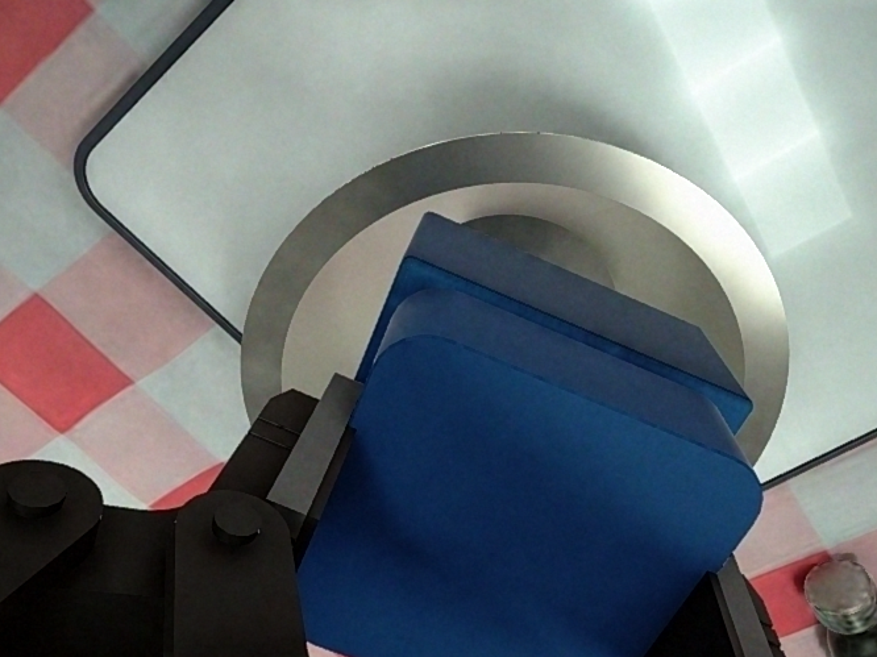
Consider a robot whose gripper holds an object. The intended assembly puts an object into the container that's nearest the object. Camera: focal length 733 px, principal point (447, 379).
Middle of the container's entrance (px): (508, 405)
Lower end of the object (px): (504, 394)
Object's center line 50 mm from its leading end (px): (504, 527)
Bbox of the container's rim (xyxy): [283, 184, 743, 561]
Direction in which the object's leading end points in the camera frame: [0.07, -0.41, 0.91]
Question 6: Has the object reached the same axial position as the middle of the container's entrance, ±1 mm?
No
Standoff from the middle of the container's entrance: 16.1 mm
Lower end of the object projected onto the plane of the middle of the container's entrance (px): (502, 356)
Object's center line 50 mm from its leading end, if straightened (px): (511, 565)
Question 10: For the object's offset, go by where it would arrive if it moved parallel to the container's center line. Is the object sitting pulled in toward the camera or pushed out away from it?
Pulled in toward the camera, 14.7 mm.
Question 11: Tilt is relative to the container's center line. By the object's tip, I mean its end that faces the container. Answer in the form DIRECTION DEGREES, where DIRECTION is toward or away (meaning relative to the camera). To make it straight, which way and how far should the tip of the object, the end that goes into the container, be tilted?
toward 9.6
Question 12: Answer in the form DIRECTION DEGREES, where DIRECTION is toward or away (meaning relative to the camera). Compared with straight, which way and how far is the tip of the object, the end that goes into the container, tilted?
away 9.6
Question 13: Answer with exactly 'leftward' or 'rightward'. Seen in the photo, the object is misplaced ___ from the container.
leftward
